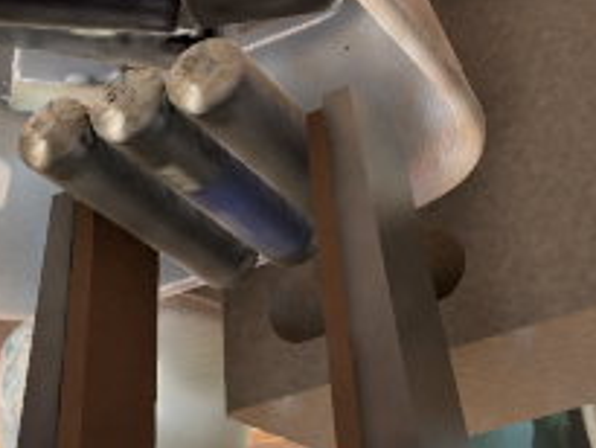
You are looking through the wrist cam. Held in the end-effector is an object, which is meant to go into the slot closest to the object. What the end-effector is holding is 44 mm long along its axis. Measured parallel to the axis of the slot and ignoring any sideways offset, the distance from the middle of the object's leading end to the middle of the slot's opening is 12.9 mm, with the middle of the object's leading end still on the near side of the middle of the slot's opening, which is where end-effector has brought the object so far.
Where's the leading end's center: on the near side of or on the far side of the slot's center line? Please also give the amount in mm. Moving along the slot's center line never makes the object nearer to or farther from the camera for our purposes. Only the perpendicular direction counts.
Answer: 6.0 mm to the far side
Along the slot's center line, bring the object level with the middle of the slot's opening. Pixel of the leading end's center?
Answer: [336, 264]
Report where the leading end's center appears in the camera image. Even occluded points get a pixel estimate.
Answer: [296, 237]
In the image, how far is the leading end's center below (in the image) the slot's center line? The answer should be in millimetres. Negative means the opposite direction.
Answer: -0.3
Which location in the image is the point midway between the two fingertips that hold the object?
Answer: [227, 175]
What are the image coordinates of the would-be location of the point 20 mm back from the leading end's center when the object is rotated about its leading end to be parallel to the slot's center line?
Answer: [222, 188]
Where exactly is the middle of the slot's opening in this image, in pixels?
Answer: [364, 285]
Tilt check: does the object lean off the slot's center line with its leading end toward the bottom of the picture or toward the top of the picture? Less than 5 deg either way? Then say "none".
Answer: none
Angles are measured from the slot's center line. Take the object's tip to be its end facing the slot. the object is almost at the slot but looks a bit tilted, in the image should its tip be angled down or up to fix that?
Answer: its tip should be angled up.
